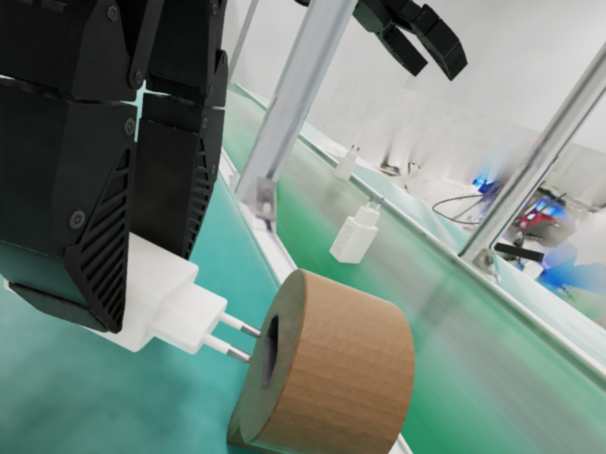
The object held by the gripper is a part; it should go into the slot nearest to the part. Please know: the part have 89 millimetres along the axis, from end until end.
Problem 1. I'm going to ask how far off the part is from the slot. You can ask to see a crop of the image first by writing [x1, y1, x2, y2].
[60, 200, 300, 440]
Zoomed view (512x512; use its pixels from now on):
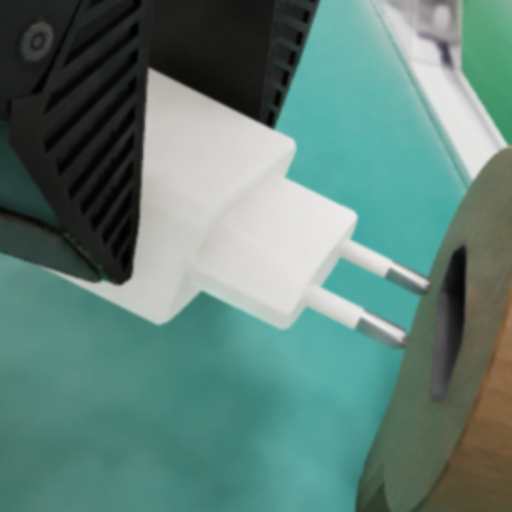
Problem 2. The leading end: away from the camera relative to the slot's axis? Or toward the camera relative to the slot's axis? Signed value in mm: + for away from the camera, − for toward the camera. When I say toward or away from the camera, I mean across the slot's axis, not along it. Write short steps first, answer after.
Leading end at (418, 314), slot at (449, 313)
Gap along the axis ≈ 4.9 mm
Pushed straight in, it lands at (443, 322)
Its miss has a component of 3.1 px away from the camera
Scale that way ≈ 1.24 px/mm
Offset = 3.1 / 1.24 = 2.5 mm
Final answer: +2.5
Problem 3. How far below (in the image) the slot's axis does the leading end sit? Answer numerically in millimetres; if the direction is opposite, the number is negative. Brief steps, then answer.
Leading end at (418, 314), slot at (449, 313)
Gap along the axis ≈ 4.9 mm
Pushed straight in, it lands at (443, 322)
Its miss has a component of 10.2 px down in the image
Scale that way ≈ 5.79 px/mm
Offset = 10.2 / 5.79 = 1.8 mm
Final answer: +1.8
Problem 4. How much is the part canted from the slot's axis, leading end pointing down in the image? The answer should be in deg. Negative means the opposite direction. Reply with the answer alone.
+8
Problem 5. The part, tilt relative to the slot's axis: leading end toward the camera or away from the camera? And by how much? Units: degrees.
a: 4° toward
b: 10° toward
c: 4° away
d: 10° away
b
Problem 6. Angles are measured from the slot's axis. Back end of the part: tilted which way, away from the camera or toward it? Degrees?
Away from the camera, 10°
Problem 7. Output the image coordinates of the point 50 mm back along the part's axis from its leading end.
(174, 193)
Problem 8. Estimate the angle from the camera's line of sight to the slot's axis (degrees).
77°
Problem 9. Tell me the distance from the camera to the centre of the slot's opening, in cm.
14.5 cm
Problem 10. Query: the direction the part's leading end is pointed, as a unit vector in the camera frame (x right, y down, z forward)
[0.90, 0.44, 0.00]
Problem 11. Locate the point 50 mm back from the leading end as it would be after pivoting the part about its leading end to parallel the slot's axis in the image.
(143, 226)
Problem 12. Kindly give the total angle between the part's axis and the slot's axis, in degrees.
13°
